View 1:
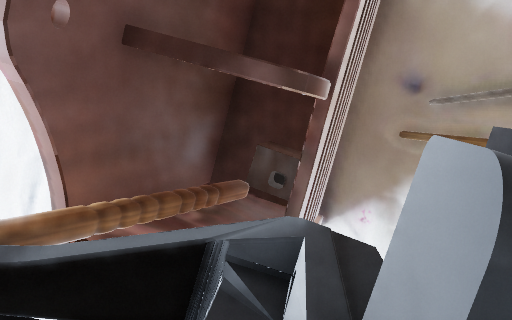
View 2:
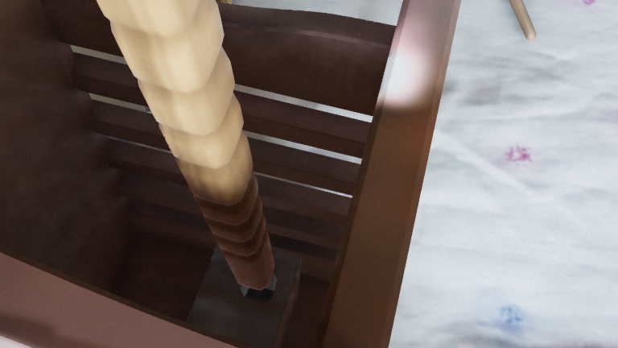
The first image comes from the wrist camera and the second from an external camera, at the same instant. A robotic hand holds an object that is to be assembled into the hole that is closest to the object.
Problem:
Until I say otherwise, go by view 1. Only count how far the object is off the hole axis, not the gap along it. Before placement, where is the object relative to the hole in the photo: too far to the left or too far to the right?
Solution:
It's too far to the left.
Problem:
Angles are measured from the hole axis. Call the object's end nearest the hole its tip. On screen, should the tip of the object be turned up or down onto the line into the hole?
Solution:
up
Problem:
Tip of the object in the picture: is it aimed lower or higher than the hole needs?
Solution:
lower
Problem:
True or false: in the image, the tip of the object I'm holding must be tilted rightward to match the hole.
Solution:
False
